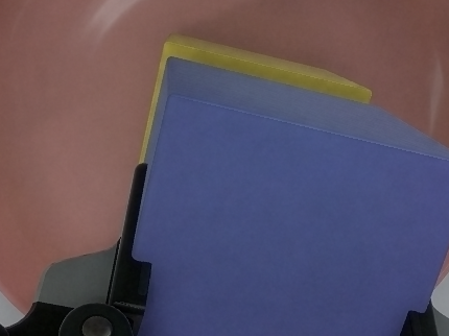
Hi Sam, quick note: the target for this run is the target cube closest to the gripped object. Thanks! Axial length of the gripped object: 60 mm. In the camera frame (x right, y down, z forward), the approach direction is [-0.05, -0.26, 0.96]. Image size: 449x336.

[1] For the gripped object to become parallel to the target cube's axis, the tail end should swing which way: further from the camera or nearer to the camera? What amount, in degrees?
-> Nearer, 3°
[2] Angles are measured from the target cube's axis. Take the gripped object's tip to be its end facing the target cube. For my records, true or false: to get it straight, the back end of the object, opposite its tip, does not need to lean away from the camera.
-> True
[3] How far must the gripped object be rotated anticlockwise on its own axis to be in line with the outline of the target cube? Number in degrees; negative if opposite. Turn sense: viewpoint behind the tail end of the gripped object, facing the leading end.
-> 1
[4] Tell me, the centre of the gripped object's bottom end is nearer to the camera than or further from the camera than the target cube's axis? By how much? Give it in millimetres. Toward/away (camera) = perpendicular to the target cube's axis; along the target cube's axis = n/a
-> Further, 3 mm
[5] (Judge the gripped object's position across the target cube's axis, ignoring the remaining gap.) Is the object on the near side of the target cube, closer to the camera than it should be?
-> No
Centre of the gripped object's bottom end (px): (248, 184)
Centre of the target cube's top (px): (244, 170)
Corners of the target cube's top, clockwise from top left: (164, 39), (374, 90), (316, 286), (120, 246)
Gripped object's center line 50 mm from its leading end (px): (277, 257)
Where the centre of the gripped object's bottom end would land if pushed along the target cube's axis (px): (246, 179)
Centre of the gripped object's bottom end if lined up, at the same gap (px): (246, 174)
